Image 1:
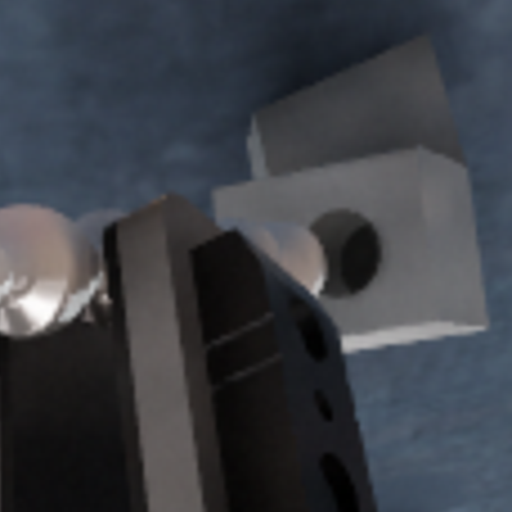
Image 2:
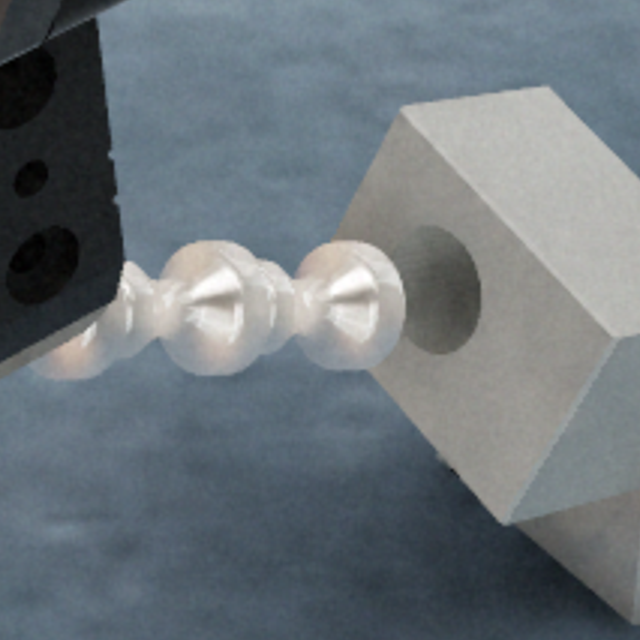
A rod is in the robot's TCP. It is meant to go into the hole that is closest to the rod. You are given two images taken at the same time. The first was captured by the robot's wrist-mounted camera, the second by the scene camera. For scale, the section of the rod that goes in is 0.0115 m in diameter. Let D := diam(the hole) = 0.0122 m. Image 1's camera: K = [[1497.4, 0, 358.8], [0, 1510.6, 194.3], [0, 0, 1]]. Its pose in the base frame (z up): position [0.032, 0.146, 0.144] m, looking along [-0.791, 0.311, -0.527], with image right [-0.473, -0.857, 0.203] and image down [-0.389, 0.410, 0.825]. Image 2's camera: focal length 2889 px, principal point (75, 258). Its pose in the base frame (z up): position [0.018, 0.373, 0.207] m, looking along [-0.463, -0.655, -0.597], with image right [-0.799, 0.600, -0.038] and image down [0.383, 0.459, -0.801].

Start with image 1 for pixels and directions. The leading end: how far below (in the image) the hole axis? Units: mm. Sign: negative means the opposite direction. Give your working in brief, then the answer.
Leading end at (286, 267), hole at (339, 253)
Gap along the axis ≈ 12.6 mm
Pushed straight in, it lands at (326, 275)
Its miss has a component of 24.0 px toward the bottom of the picture
Scale that way ≈ 7.28 px/mm
Offset = 24.0 / 7.28 = 3.3 mm
So: +3.3
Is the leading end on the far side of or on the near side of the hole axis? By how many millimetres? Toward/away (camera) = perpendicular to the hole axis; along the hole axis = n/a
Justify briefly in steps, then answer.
Image 1: leading end at (286, 267), hole at (339, 253)
Image 2: leading end at (364, 305), hole at (433, 290)
Let g be the gap along the axis, d the offset away from image 1's camera, and s the offset downward in image 1
s ≈ 3.3 mm
In image 1 it looks 6.4 mm out along the axis: 0.41 g + 0.91 d - 0.02 s = 6.4
In image 2 it looks 6.4 mm out along the axis: 0.71 g - 0.24 d - 0.67 s = 6.4
Solving: g = 12.6 mm, d = 1.4 mm
So: 1.4 mm to the far side
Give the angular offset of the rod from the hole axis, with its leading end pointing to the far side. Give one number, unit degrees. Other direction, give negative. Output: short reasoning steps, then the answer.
Leading end at (286, 267)
50 mm back along its center line: (110, 268)
If it were straight, that would be at (69, 224)
The difference has a component of 46.7 px to the near side
At about 8.43 px/mm, that's 46.7 / 8.43 = 5.5 mm
Its tail end leans asin(5.5 / 50) = 6° that way, so its leading end points to the far side
So: +6
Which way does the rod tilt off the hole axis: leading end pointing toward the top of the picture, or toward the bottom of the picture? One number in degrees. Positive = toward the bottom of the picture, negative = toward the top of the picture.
-4
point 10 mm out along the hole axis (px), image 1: (309, 246)
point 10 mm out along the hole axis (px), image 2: (357, 305)
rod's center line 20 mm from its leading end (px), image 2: (198, 308)
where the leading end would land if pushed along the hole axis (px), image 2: (460, 286)
